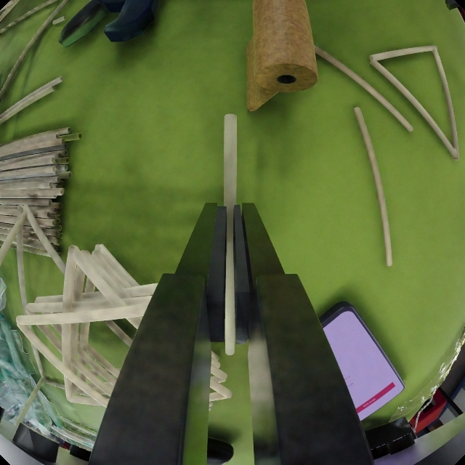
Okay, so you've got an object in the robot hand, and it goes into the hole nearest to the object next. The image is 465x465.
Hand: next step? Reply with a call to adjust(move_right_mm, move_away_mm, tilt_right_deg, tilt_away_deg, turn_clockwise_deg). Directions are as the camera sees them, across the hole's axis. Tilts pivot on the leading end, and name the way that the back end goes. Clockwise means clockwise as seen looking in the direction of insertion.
adjust(19.9, 4.1, 0, -5, 0)
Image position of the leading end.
(230, 114)
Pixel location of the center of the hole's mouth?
(286, 79)
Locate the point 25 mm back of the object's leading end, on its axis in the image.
(230, 186)
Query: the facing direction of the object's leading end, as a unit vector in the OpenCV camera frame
[0.01, -0.97, -0.26]
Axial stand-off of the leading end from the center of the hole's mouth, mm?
17 mm
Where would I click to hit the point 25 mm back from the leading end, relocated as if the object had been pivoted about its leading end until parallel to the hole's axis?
(229, 186)
